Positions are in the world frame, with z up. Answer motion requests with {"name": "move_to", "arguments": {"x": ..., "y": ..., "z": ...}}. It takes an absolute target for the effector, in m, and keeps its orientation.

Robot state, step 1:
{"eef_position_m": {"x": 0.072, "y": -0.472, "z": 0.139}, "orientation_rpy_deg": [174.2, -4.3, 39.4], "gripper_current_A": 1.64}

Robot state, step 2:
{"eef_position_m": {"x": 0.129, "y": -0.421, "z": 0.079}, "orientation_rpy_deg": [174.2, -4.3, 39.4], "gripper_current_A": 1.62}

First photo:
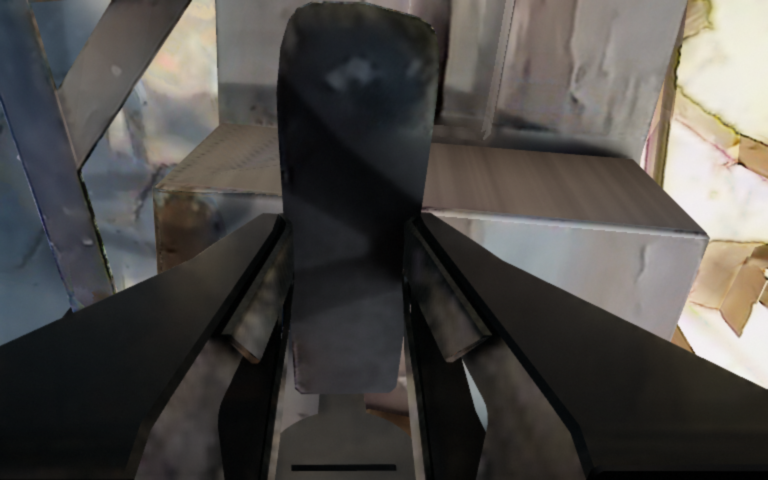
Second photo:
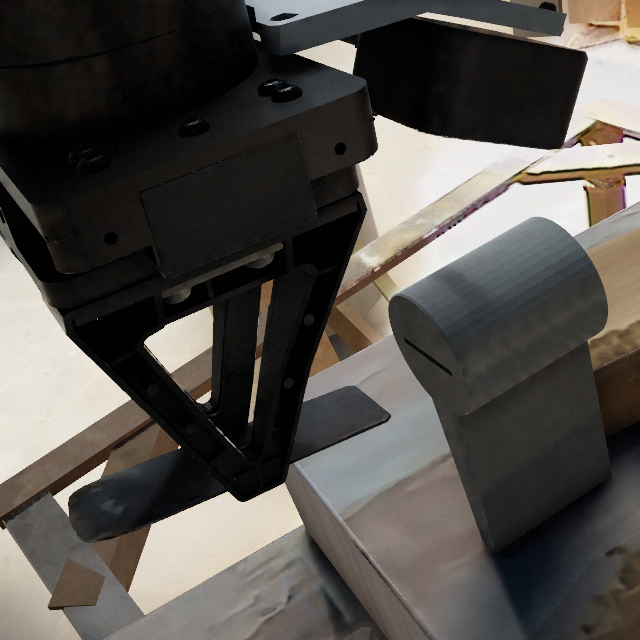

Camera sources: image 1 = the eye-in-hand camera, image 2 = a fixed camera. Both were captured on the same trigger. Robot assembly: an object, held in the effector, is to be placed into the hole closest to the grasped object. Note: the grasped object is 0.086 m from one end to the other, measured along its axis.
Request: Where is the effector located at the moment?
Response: {"x": 0.129, "y": -0.421, "z": 0.079}
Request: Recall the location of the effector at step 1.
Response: {"x": 0.072, "y": -0.472, "z": 0.139}
